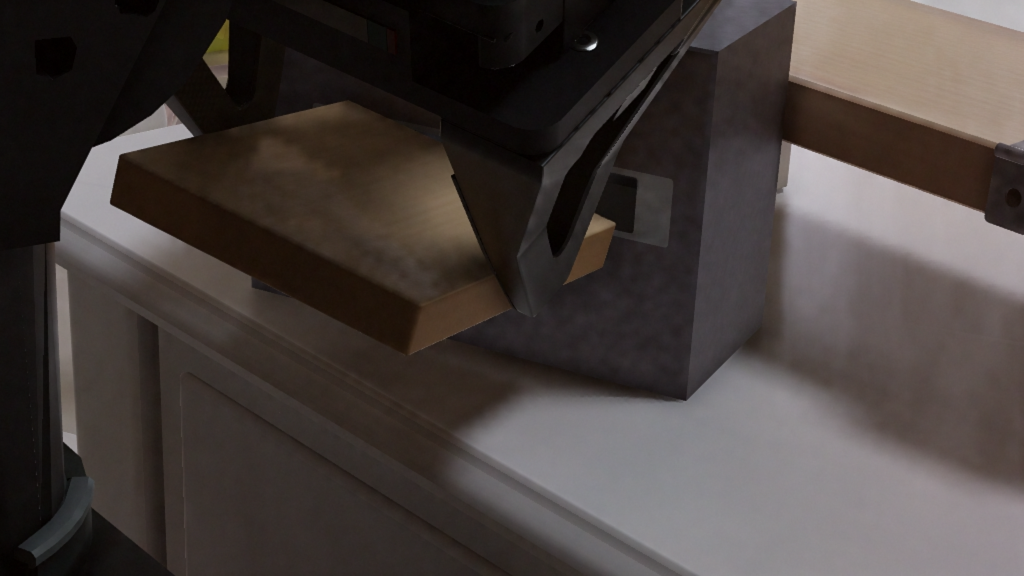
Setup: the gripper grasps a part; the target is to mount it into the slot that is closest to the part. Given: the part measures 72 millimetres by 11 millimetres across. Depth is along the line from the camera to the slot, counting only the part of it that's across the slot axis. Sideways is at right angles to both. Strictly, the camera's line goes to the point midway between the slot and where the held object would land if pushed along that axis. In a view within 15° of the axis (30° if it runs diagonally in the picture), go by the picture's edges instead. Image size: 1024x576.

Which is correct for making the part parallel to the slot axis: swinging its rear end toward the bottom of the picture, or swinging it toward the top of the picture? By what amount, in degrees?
down, 7.0 deg

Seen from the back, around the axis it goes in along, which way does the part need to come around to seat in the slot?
Counterclockwise

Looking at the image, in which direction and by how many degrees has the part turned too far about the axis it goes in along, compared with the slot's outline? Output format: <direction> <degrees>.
clockwise 10.6

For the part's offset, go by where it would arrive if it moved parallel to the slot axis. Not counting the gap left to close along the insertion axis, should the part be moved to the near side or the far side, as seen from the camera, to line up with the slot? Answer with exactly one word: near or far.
near

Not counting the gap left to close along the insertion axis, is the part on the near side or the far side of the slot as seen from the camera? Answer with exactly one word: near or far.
far
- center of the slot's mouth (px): [484, 172]
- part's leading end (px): [472, 181]
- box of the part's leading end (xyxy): [336, 98, 617, 268]
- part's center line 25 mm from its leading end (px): [412, 201]
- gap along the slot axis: 4.7 mm
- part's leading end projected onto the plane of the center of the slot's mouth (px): [482, 175]
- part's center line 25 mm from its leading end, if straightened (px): [416, 215]
